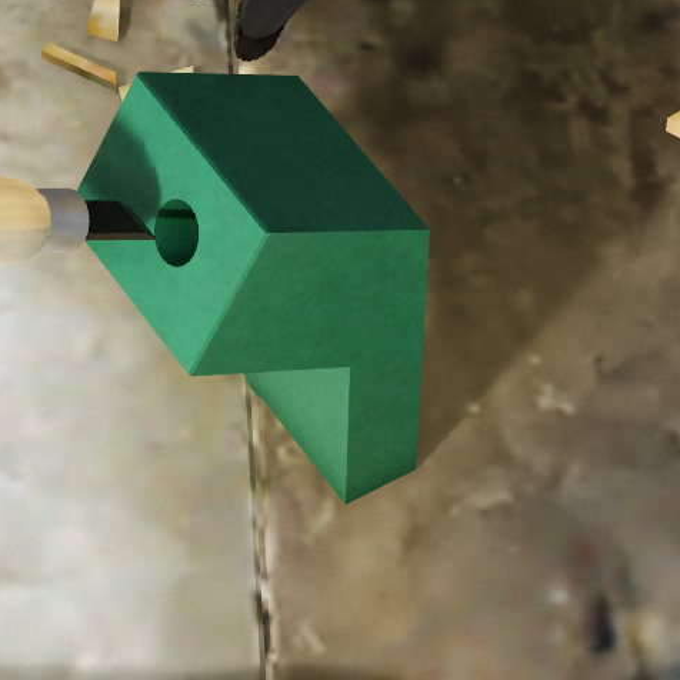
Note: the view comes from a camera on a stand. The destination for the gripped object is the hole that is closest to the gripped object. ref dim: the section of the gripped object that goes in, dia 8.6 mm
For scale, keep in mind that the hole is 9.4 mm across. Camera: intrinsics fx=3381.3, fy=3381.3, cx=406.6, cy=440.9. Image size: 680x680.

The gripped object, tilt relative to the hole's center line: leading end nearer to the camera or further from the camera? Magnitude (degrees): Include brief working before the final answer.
If it were straight, the gripped object would be seen about 50° from end-on
It's seen about 48° from end-on
Its tail end leans 50 - 48 = 2° nearer to the camera, so its leading end points further from the camera
Answer: further, 2°
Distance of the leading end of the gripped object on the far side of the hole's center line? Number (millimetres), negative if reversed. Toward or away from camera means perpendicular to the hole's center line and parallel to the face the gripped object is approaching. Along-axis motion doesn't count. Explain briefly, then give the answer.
Leading end at (145, 221), hole at (176, 232)
Gap along the axis ≈ 3.9 mm
Pushed straight in, it lands at (166, 221)
Its miss has a component of 9.6 px further from the camera
Scale that way ≈ 4.77 px/mm
Offset = 9.6 / 4.77 = 2.0 mm
Answer: 2.0
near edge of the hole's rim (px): (199, 232)
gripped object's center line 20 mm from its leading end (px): (33, 222)
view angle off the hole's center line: 49°
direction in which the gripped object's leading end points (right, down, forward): [0.68, -0.05, 0.73]
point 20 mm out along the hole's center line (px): (62, 235)
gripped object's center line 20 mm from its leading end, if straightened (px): (29, 223)
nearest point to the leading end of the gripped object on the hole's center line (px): (154, 233)
